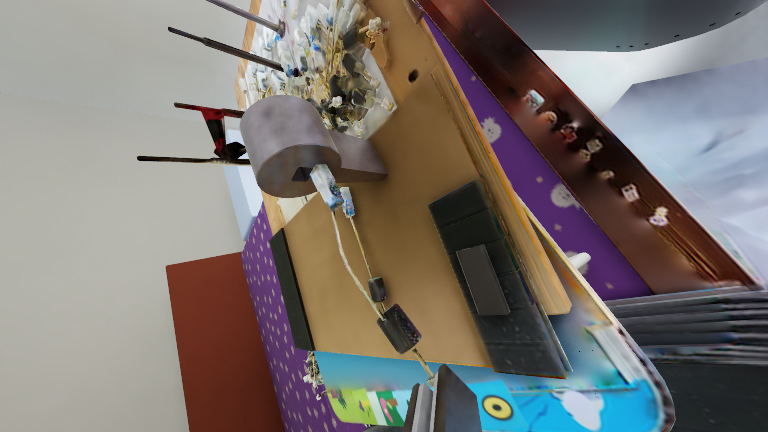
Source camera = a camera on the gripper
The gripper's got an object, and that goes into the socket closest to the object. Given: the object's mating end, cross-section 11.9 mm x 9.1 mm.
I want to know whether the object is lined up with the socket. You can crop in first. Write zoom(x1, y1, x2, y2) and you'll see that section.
zoom(260, 130, 360, 230)
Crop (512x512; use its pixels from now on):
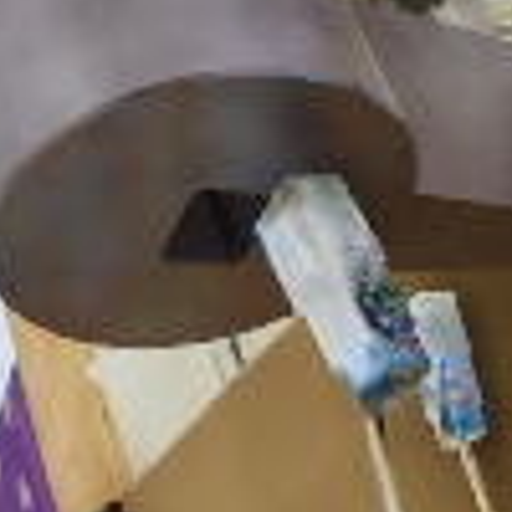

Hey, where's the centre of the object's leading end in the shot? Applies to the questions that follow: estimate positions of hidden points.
[295, 202]

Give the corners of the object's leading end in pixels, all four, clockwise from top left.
[281, 171], [342, 171], [307, 231], [247, 233]

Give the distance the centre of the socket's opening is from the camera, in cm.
16.0 cm

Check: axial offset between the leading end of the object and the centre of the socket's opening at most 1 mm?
Yes

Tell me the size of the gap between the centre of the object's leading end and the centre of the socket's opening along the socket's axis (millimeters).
0.6

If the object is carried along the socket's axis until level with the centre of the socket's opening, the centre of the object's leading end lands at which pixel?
[293, 198]

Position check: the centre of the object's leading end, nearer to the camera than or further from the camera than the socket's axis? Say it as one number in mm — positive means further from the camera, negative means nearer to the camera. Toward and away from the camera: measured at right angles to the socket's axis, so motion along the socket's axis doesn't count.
-0.8

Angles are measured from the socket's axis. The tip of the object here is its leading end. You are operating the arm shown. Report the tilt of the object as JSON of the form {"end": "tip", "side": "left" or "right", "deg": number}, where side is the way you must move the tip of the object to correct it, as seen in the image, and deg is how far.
{"end": "tip", "side": "right", "deg": 6}

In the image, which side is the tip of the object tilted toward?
Left

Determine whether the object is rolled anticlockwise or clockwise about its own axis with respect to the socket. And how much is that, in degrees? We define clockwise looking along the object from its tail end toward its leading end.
1 degree anticlockwise

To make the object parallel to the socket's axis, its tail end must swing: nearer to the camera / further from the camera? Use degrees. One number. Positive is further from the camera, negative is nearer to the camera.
-2

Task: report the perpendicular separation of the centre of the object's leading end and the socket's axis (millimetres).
10.0
